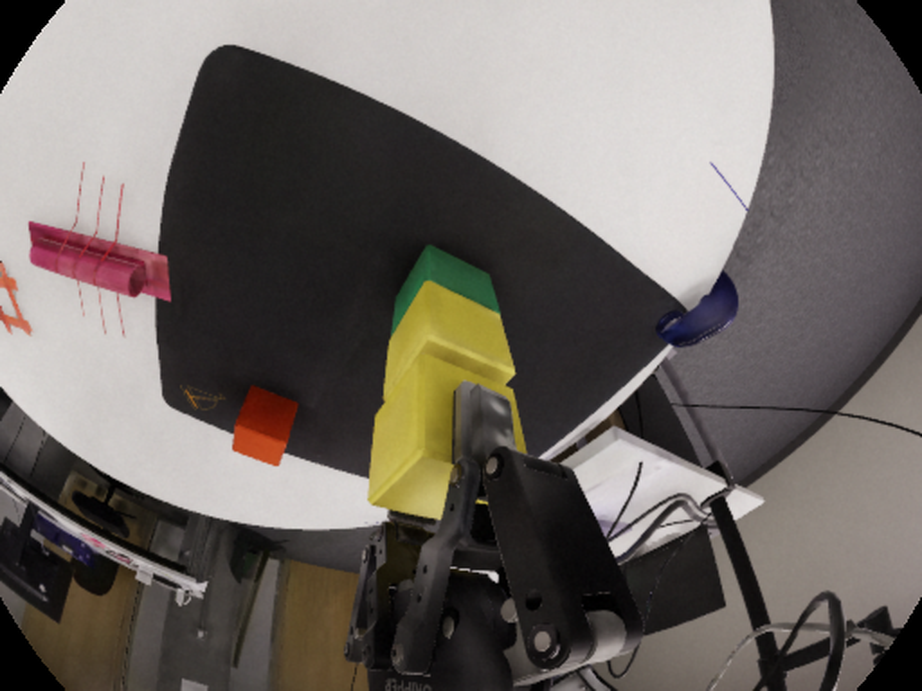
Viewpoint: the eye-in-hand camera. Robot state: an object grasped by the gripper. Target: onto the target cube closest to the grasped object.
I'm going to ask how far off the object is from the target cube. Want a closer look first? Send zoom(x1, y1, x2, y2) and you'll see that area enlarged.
zoom(300, 270, 550, 520)
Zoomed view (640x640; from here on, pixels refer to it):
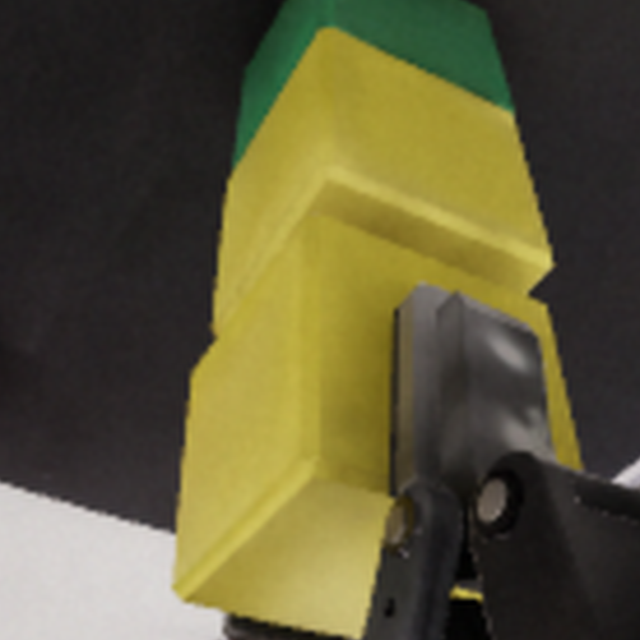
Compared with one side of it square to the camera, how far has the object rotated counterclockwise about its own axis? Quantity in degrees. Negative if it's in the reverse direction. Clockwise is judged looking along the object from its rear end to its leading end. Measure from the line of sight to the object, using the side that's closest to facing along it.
-32.0
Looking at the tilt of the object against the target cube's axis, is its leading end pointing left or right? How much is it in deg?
right, 0.2 degrees
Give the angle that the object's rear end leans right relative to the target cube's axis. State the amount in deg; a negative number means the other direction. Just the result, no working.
-0.2
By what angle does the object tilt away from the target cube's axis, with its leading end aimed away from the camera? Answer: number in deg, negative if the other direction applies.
-0.4
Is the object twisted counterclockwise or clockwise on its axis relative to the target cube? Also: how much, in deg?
clockwise, 0.8 degrees
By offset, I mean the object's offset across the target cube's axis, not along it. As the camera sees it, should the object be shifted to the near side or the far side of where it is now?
the near side
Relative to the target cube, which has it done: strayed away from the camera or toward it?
away
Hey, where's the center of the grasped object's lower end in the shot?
(365, 337)
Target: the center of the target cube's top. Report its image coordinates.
(378, 306)
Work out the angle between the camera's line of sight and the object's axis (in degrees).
49.5 degrees
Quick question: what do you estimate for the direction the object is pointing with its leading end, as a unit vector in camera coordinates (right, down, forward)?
[-0.07, -0.65, 0.76]
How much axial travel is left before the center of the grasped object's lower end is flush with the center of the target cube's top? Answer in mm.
5.6 mm
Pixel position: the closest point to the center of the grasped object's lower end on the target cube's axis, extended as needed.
(380, 328)
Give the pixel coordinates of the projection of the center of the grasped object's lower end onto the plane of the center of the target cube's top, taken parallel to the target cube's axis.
(364, 315)
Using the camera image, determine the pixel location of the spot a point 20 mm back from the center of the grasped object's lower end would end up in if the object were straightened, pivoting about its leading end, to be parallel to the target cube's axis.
(369, 424)
